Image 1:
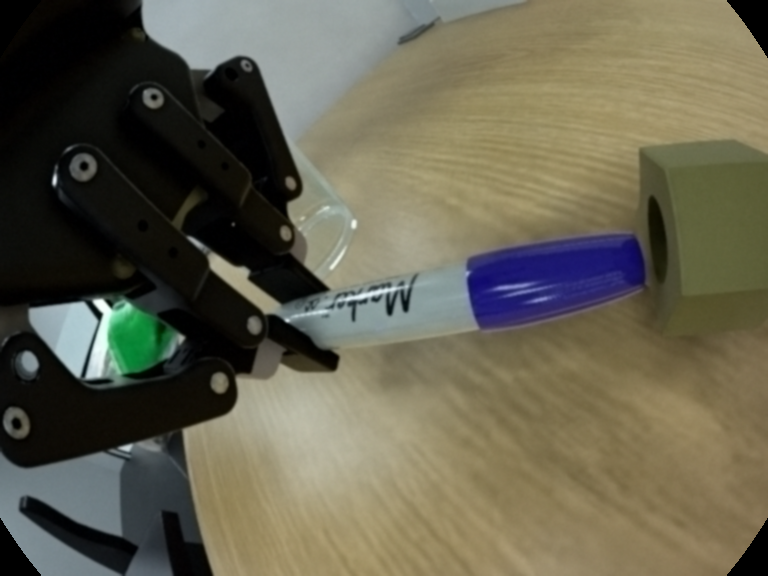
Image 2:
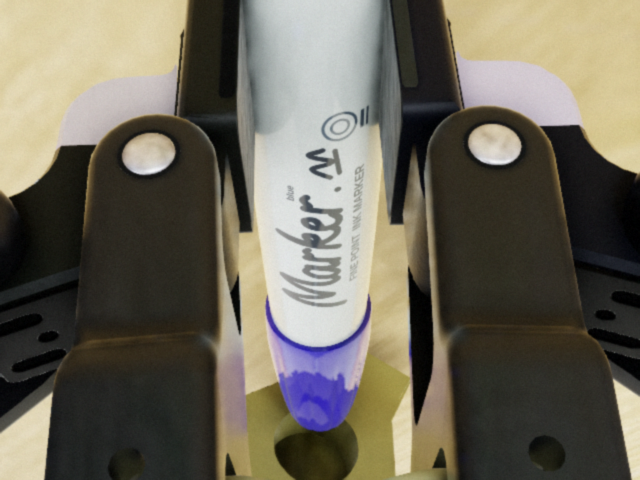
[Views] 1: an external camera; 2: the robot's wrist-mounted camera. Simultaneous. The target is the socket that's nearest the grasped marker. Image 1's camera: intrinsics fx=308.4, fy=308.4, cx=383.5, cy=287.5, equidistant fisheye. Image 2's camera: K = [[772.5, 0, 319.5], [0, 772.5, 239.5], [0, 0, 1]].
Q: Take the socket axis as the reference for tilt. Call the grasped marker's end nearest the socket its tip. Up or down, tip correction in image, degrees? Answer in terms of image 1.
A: Down 6°

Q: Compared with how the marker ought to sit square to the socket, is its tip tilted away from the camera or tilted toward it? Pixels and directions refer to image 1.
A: Away from the camera

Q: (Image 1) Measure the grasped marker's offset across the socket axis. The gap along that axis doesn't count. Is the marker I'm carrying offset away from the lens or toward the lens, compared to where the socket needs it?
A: It's offset away from the lens.

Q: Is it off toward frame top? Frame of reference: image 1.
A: No

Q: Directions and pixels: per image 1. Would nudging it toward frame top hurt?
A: No
